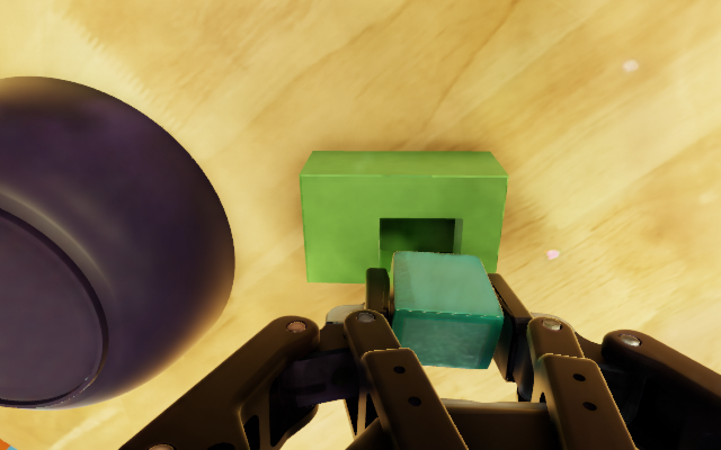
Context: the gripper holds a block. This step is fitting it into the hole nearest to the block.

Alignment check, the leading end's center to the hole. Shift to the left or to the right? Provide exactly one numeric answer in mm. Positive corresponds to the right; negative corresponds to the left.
-2.8
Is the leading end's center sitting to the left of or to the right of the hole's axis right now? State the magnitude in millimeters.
Right, 2.8 mm
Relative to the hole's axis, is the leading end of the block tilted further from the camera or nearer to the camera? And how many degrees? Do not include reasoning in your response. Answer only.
Nearer, 5°
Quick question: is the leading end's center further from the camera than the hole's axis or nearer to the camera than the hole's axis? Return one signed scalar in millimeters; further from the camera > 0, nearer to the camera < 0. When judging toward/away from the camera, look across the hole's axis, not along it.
+2.1
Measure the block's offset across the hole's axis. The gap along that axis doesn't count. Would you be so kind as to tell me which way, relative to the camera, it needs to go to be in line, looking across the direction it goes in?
Toward the camera
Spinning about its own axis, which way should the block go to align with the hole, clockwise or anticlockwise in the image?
It should go anticlockwise.
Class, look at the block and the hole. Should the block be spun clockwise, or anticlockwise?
anticlockwise
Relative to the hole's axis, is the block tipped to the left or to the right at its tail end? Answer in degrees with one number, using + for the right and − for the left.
0
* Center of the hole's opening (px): (419, 246)
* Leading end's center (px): (431, 278)
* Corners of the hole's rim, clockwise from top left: (378, 217), (464, 218), (458, 274), (378, 272)
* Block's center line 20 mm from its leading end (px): (438, 314)
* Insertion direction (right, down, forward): [0.06, -0.42, 0.91]
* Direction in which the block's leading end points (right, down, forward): [0.03, -0.50, 0.87]
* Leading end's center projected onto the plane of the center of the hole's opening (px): (427, 249)
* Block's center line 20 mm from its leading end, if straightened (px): (437, 310)
